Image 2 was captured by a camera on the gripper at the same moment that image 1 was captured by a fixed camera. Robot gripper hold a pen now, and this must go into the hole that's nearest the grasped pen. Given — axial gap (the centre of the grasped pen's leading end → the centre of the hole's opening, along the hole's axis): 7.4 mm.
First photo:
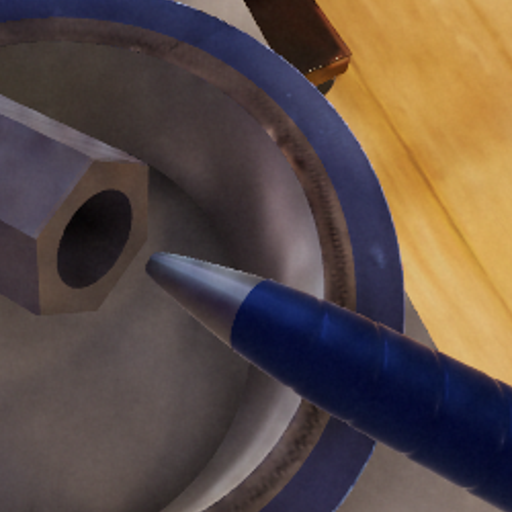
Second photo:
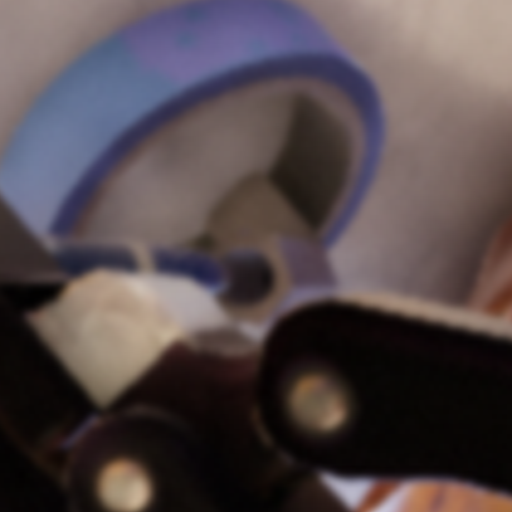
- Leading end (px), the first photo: (153, 263)
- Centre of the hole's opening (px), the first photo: (95, 239)
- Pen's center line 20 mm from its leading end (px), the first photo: (300, 340)
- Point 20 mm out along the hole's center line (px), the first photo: (234, 313)
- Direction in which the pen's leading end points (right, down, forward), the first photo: [-0.75, -0.37, 0.54]
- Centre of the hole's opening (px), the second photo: (244, 277)
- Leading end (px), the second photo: (225, 276)
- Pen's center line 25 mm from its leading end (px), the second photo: (180, 275)
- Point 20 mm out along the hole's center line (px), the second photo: (212, 276)
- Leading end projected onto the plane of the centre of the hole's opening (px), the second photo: (237, 276)
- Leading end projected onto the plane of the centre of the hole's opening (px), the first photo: (104, 237)

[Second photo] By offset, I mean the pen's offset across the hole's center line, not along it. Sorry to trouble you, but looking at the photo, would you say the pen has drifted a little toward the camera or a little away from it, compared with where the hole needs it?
away

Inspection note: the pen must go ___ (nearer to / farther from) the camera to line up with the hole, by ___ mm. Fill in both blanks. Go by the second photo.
Nearer to, 1.7 mm

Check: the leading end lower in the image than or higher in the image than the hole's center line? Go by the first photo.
Higher

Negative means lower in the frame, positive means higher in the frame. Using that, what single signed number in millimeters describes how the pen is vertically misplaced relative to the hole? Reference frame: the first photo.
+0.7 mm

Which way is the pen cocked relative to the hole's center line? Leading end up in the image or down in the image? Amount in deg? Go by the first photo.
0°
